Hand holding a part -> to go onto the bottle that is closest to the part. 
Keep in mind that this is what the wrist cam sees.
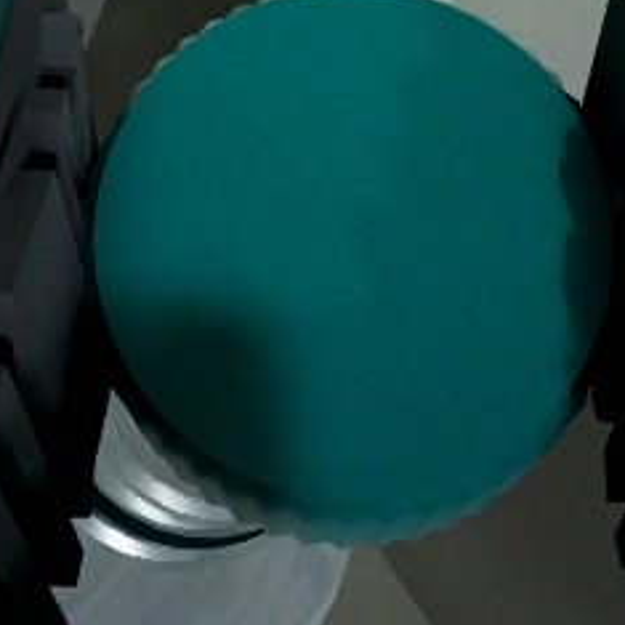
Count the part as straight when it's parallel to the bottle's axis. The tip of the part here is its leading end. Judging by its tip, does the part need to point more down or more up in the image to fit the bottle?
up

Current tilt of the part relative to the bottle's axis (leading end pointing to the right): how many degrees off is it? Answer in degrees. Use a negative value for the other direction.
19

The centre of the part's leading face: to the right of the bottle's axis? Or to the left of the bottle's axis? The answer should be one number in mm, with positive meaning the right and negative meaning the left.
0
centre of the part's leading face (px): (350, 271)
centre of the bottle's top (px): (241, 338)
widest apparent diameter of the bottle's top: 354 px
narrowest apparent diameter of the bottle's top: 323 px
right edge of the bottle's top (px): (398, 349)
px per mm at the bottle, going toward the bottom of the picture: 12.6
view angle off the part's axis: 16°
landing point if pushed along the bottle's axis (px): (246, 339)
